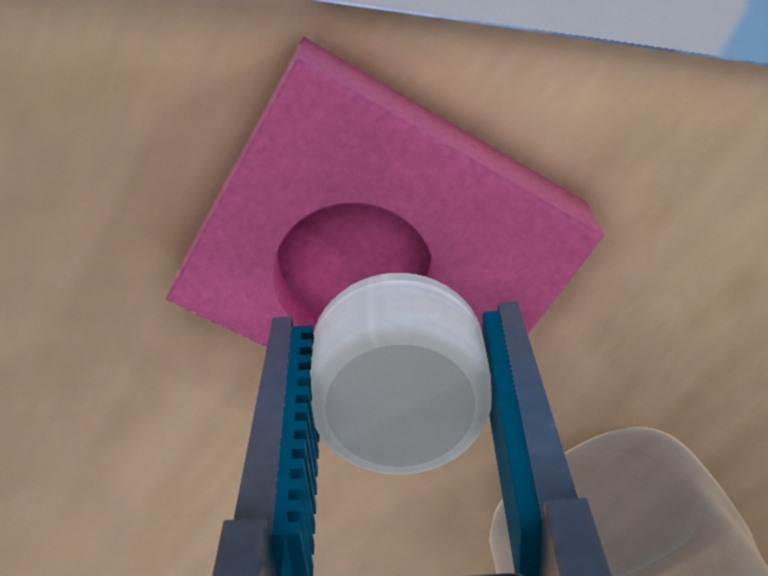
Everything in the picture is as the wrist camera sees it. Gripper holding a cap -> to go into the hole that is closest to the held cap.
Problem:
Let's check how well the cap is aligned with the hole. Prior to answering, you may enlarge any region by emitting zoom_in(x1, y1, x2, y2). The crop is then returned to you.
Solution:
zoom_in(200, 40, 610, 450)
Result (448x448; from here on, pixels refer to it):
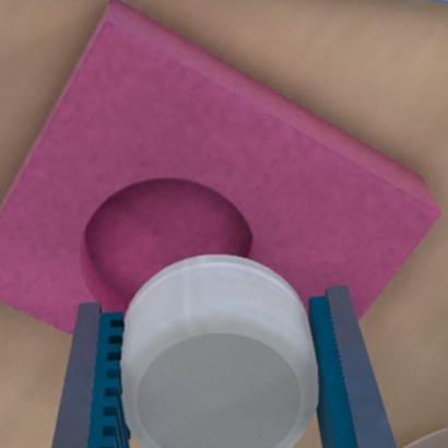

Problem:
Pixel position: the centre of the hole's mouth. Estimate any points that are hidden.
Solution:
(167, 259)

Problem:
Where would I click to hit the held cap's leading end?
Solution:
(215, 329)

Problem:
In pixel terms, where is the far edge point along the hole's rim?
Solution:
(169, 334)

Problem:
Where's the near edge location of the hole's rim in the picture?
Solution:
(166, 177)

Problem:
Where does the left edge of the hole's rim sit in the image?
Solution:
(79, 259)

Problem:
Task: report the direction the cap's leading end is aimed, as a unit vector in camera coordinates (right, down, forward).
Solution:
[-0.01, -0.48, 0.88]

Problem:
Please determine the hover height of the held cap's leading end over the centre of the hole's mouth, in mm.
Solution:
23.8 mm

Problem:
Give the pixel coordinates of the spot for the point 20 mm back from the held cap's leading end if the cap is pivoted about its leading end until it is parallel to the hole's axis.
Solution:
(218, 394)

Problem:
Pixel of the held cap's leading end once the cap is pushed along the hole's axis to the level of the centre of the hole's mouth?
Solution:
(212, 266)

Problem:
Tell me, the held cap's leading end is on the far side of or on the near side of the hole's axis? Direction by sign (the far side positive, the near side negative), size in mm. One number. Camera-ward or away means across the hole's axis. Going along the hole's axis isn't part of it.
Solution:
1.8

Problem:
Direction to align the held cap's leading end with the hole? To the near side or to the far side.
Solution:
Near side

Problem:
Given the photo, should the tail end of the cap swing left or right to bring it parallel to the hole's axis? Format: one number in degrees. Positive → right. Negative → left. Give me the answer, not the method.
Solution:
0.1
